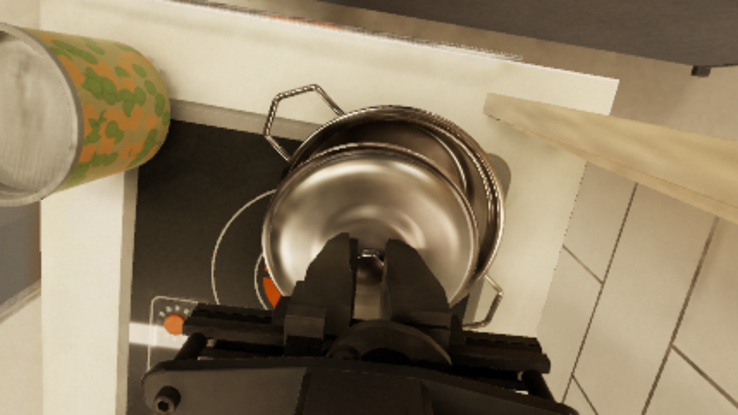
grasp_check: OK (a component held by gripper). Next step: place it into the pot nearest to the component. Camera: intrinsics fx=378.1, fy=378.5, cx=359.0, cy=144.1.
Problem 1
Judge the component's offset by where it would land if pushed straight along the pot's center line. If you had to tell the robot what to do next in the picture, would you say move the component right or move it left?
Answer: I'd say move it right.
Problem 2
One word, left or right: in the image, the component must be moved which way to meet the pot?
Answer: right
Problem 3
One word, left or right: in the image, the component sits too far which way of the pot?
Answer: left
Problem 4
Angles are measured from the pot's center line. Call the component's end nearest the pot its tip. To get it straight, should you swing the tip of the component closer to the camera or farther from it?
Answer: farther
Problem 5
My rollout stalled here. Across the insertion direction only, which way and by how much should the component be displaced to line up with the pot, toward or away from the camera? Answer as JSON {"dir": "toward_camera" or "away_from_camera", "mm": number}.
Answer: {"dir": "toward_camera", "mm": 7.9}
